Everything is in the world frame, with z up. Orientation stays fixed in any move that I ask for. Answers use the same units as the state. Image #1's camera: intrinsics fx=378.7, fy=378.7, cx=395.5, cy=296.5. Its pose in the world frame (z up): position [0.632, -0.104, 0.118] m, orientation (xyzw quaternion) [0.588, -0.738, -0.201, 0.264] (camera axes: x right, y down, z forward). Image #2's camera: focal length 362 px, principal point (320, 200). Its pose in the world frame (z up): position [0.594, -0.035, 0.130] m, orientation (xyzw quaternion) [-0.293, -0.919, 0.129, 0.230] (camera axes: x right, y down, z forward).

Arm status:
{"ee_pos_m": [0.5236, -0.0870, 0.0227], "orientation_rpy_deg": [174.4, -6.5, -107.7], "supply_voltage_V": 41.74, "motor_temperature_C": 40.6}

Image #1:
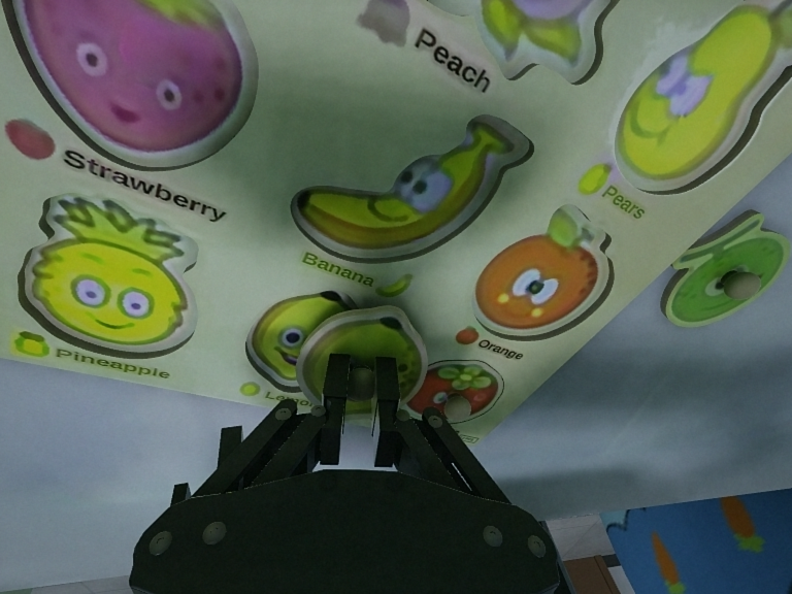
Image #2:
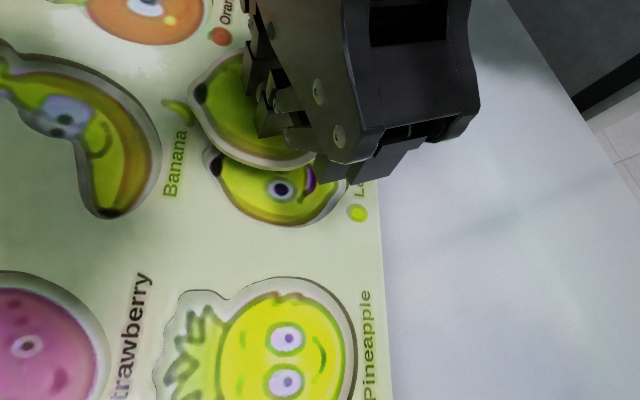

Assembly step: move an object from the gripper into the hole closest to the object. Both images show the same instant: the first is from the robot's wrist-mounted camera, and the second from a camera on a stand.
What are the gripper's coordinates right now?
[0.5236, -0.0870, 0.0227]
